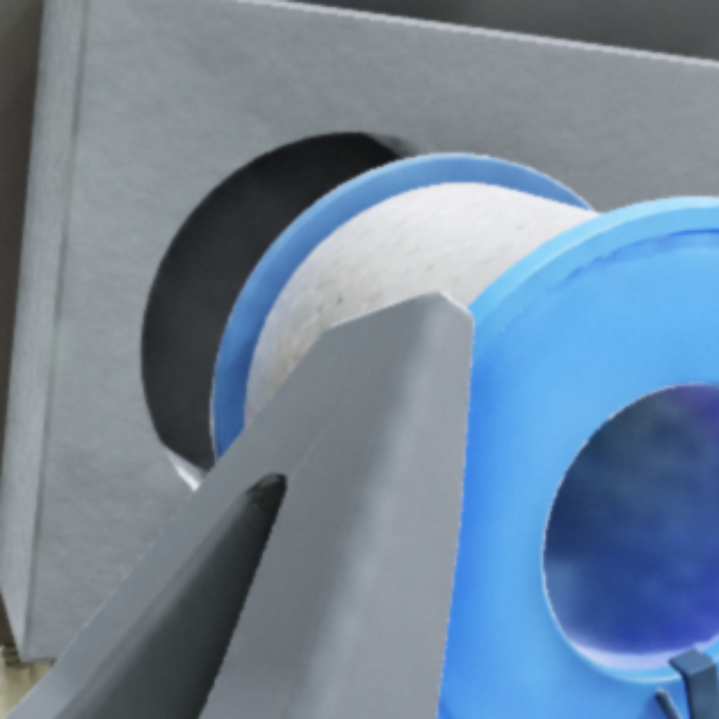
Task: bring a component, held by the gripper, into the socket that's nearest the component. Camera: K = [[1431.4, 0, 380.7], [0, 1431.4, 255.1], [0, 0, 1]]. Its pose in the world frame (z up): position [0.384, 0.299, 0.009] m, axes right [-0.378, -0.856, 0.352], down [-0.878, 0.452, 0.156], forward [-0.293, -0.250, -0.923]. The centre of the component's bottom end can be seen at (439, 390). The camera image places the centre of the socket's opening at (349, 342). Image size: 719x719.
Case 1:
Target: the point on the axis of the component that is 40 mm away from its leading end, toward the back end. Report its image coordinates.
(671, 528)
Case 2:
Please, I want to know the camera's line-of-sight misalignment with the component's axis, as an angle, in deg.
30°
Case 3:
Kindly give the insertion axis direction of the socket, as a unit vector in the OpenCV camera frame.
[-0.35, -0.16, 0.92]
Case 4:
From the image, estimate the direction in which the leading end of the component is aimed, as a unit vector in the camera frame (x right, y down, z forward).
[-0.39, -0.17, 0.91]
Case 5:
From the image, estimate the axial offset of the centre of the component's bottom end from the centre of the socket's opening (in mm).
37 mm
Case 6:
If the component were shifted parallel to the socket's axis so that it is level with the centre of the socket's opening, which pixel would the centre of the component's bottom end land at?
(321, 316)
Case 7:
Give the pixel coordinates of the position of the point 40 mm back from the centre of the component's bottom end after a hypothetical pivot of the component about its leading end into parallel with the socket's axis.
(653, 523)
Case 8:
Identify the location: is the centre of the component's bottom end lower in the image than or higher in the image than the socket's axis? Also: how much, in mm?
Higher, 4 mm
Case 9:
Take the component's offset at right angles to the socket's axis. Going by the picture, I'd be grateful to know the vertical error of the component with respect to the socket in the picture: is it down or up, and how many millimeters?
Up, 4 mm
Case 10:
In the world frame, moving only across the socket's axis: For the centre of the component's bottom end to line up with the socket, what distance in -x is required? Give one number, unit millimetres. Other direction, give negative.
5
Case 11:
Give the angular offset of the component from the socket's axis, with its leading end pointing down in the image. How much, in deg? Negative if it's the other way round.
-1
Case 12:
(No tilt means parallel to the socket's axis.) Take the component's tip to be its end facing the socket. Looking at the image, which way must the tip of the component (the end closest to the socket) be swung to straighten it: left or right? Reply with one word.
right
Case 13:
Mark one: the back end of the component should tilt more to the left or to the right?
left
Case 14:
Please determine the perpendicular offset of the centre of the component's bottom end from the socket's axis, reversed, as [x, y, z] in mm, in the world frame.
[-4.7, -1.9, 0.0]
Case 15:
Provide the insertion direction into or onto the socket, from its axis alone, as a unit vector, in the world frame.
[0.00, 0.00, -1.00]
